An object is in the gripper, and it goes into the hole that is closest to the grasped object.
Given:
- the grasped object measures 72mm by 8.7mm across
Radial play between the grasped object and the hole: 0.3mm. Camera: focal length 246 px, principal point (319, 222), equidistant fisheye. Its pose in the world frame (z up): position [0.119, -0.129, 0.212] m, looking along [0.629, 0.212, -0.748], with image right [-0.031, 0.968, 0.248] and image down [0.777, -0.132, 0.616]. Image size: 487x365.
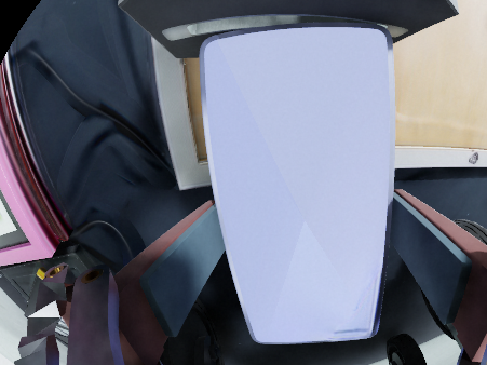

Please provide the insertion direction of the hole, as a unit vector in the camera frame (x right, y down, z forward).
[-0.05, -0.93, -0.37]

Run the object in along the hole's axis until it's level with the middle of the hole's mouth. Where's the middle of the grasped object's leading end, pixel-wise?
(293, 25)

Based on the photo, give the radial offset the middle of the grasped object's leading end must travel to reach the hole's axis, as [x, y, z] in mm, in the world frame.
[-1.2, -1.4, 3.6]

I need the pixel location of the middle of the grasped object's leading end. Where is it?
(293, 25)

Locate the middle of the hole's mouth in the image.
(291, 20)

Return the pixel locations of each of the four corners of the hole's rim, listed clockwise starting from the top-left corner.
(185, 25), (389, 26), (378, 33), (191, 35)

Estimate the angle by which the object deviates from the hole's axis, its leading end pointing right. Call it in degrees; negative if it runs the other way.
0

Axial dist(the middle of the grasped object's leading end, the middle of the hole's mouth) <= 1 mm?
Yes

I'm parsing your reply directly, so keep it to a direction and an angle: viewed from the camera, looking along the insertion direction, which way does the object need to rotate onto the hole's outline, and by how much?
clockwise 12°

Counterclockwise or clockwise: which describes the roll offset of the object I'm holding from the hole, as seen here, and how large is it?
Counterclockwise, 12°.

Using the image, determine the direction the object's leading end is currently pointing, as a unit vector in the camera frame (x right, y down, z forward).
[-0.04, -0.91, -0.40]

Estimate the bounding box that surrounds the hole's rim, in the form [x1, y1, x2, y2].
[185, 25, 389, 35]

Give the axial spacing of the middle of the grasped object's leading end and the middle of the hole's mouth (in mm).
0.4 mm

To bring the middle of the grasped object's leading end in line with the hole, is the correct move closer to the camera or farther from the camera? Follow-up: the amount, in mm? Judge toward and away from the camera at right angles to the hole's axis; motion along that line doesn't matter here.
Closer, 4.0 mm

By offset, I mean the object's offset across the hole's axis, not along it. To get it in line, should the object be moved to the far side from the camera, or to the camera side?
To the camera side, 4.0 mm.

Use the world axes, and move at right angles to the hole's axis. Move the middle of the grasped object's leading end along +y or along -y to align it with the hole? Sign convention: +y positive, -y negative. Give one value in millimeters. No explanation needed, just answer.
-1.4

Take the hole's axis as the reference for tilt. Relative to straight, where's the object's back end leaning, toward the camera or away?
It's leaning away from the camera.

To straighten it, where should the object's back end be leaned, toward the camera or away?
It should be leaned toward the camera.

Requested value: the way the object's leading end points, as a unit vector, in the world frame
[-0.96, -0.01, -0.27]

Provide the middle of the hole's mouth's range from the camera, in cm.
9.7 cm

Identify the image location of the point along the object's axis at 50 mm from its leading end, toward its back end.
(300, 152)
